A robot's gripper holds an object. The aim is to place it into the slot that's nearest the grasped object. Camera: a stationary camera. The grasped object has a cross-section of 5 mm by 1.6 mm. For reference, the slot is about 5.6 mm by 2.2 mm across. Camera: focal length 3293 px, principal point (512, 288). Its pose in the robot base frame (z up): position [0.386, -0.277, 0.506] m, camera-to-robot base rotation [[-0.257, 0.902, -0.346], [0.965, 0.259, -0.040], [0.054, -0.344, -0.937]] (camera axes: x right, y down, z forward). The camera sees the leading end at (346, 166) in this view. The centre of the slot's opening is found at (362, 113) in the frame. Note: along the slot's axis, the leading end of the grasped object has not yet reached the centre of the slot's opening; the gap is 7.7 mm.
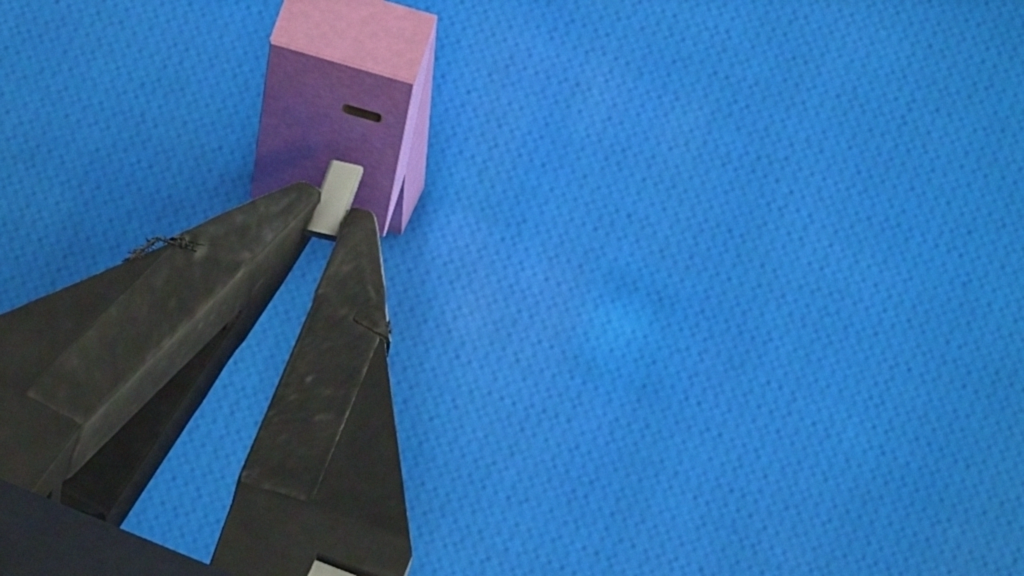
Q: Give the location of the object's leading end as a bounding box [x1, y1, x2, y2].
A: [330, 160, 363, 172]

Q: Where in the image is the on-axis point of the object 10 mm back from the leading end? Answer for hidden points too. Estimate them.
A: (327, 219)

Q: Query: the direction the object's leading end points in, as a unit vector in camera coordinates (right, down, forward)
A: [0.25, -0.79, 0.56]

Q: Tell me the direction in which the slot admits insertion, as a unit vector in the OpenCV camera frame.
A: [0.24, -0.80, 0.55]

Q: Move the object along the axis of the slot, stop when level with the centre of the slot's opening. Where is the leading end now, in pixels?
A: (360, 125)

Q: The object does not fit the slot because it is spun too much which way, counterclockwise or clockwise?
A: counterclockwise

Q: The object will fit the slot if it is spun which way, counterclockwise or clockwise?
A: clockwise

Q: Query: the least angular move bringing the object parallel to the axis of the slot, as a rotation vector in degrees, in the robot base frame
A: [0, 1, 1]

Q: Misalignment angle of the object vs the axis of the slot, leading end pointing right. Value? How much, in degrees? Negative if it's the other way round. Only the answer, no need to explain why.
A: +1

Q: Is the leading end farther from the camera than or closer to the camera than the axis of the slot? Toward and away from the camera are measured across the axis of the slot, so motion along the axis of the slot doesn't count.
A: farther

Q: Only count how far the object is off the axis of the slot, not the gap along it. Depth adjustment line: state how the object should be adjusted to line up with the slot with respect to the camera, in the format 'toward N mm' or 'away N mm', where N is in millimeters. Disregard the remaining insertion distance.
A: toward 3 mm

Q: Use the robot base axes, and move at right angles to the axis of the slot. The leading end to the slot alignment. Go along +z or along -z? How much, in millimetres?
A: +z, 3 mm

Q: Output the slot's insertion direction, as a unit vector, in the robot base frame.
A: [-0.97, 0.00, -0.23]

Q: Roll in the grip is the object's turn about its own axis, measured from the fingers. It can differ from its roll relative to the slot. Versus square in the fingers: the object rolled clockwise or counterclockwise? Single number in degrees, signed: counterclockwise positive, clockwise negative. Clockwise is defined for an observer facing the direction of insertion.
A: +7

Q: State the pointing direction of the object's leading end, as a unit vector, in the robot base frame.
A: [-0.97, 0.02, -0.24]
